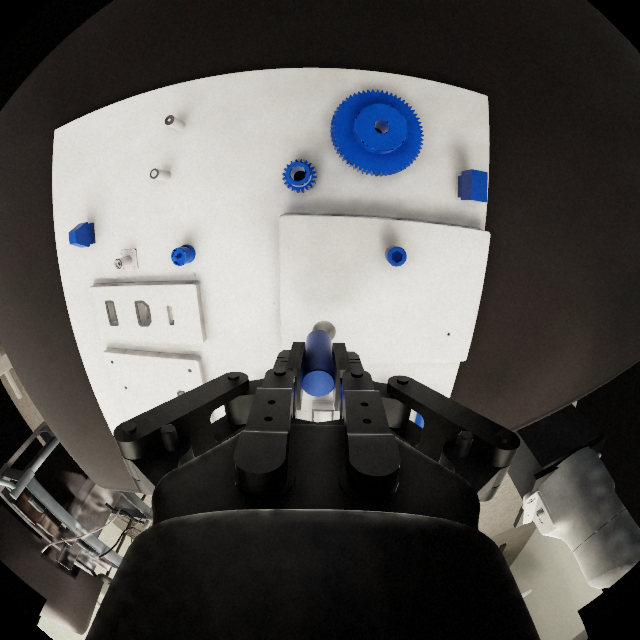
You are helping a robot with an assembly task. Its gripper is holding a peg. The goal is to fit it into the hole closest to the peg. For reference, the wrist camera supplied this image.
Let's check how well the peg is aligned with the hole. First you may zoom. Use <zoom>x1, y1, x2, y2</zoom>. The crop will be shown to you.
<zoom>240, 270, 380, 410</zoom>
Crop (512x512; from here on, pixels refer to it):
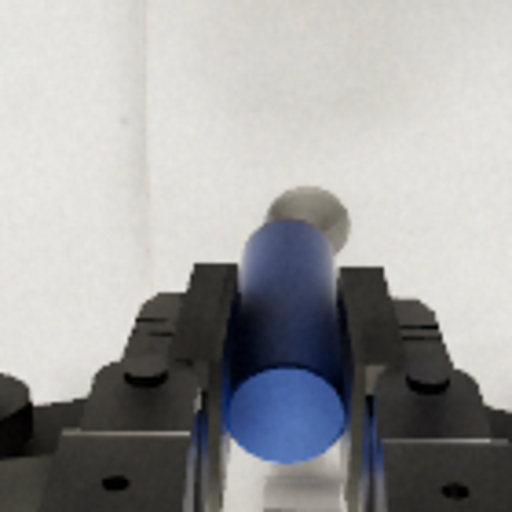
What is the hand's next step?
Move the peg 3.5 mm right and 4.6 mm to the far side. Then slide it straight in.
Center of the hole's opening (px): (307, 226)
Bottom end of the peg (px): (288, 259)
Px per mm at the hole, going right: 5.1
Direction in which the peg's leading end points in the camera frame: [0.00, -0.36, 0.93]
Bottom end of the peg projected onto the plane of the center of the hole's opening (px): (289, 204)
